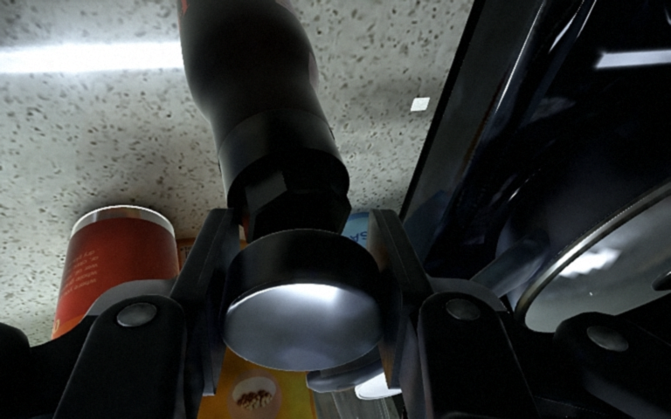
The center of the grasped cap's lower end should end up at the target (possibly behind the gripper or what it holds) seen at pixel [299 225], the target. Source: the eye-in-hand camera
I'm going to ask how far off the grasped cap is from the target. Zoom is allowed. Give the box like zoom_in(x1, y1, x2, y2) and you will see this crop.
zoom_in(140, 150, 390, 400)
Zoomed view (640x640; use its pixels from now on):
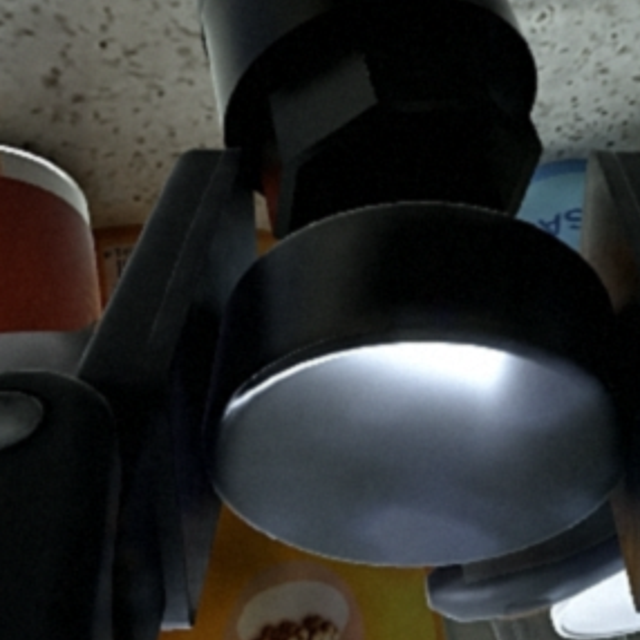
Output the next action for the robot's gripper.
Swing the grasped cap's tail end 12 degrees to the right and 11 degrees further from the camera, pivoting on its leading end. Shift the grasped cap 2.5 mm to the right and 3.1 mm further from the camera. Then slide it straight on.
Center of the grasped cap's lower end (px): [421, 335]
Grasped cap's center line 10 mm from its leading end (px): [421, 438]
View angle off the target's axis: 53 degrees
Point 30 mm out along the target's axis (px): [497, 483]
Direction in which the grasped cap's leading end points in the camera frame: [-0.06, -0.66, 0.75]
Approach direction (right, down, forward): [-0.29, -0.74, 0.61]
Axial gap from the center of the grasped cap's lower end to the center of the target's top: 17.1 mm
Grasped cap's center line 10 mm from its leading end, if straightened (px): [452, 444]
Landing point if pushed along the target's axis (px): [377, 180]
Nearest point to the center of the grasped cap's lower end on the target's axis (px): [454, 343]
